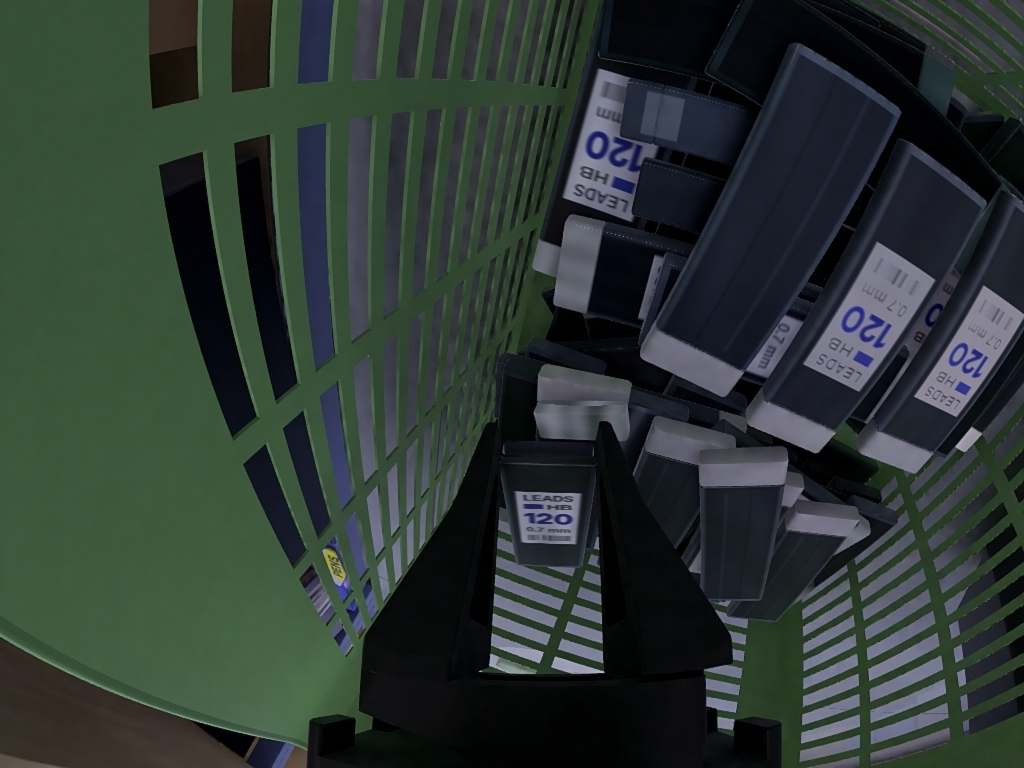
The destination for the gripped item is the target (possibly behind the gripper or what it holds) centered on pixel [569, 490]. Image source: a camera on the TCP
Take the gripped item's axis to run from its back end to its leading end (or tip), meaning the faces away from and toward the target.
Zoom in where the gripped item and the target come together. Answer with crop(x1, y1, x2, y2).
crop(470, 320, 750, 600)
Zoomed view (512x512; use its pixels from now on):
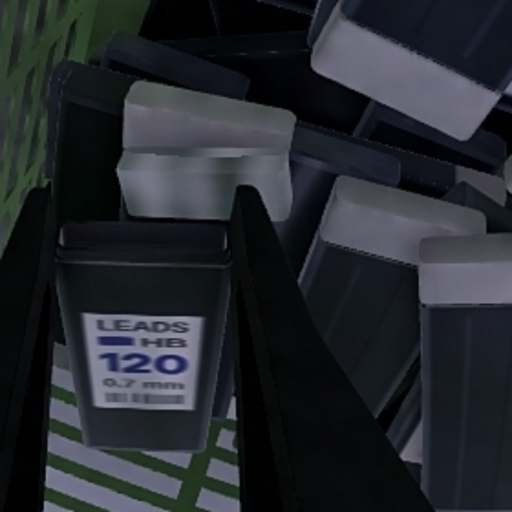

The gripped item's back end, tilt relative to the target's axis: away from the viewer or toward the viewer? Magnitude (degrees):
Away, 5°

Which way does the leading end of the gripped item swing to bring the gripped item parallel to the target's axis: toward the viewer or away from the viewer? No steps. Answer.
Away

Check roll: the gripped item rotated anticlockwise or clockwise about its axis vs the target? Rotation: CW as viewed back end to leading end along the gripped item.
Anticlockwise

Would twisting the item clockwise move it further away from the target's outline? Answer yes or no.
No

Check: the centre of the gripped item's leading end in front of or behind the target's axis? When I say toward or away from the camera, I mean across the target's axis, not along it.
In front

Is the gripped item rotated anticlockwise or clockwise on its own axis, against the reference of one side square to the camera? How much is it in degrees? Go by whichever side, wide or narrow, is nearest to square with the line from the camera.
Anticlockwise, 2°

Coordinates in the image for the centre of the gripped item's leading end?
[145, 343]

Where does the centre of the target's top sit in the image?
[181, 312]

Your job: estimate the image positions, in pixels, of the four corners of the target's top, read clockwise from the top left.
[119, 155], [281, 190], [225, 425], [110, 395]

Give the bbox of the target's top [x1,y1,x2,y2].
[110, 155, 281, 425]

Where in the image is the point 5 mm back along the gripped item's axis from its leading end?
[144, 363]

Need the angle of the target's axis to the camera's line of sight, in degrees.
53°

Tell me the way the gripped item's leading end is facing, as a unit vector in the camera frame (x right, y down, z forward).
[0.09, -0.72, 0.69]

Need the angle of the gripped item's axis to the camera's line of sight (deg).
61°

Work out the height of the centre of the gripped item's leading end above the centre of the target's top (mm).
12.0 mm

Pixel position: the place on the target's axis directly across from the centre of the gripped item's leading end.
[168, 353]

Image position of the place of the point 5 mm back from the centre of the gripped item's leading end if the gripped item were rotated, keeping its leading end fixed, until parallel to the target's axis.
[139, 360]

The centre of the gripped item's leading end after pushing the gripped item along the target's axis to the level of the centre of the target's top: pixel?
[159, 302]
